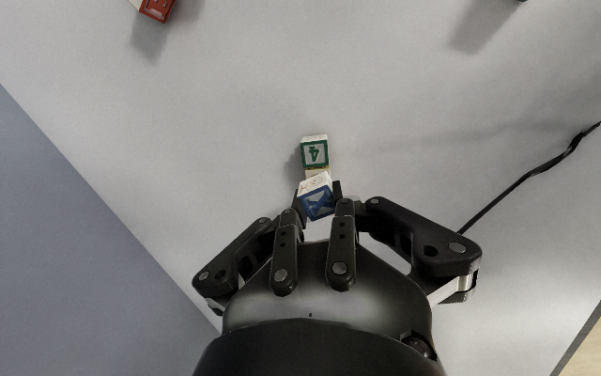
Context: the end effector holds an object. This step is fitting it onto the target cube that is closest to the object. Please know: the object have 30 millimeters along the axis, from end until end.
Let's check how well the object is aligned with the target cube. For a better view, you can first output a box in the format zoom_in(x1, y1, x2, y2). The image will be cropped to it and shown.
zoom_in(270, 130, 370, 230)
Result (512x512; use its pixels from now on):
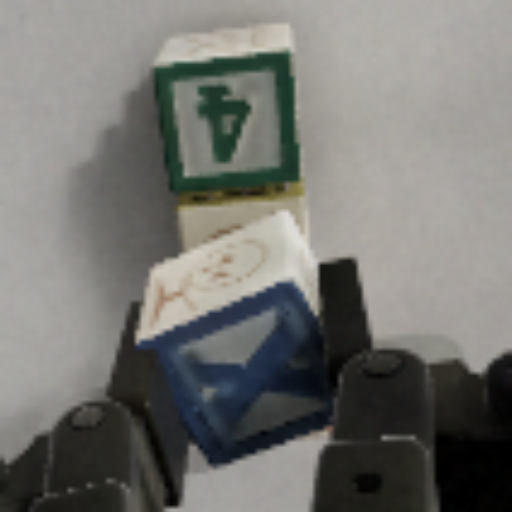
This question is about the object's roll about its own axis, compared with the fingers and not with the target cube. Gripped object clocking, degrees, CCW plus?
+12.8°
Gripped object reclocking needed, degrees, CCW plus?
-12.8°
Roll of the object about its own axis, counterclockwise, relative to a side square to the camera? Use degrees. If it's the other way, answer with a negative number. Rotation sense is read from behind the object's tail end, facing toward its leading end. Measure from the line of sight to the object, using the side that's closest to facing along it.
26.7
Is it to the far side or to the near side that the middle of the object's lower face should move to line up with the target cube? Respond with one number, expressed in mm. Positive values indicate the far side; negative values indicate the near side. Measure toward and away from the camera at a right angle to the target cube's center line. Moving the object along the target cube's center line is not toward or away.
-0.1
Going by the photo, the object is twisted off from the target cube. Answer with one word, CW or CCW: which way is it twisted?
CCW
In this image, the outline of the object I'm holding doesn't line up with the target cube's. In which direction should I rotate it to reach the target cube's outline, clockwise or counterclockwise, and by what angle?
Clockwise, 19.8°.
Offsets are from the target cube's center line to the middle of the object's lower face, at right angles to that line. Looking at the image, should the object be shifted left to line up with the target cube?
Yes
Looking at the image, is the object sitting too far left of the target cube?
No
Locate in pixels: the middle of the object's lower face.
x=250, y=298
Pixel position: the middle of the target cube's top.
x=242, y=232
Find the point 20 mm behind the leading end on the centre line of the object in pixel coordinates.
x=249, y=349
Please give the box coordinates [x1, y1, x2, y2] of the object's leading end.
[148, 205, 351, 381]
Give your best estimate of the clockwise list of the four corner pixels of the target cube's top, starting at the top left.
x=173, y=207, x=305, y=193, x=310, y=257, x=183, y=269
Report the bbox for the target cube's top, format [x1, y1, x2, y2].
[173, 193, 310, 269]
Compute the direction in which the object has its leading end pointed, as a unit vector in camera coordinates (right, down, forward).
[0.10, -0.46, 0.88]
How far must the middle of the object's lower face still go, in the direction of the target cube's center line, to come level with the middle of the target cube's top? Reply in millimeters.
Unclear from this far: probably 24 to 46 mm. A closer look would settle it.
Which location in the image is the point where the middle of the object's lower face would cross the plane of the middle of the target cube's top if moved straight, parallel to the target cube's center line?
x=252, y=233
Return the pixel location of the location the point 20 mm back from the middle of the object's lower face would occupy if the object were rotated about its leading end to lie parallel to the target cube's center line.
x=248, y=348
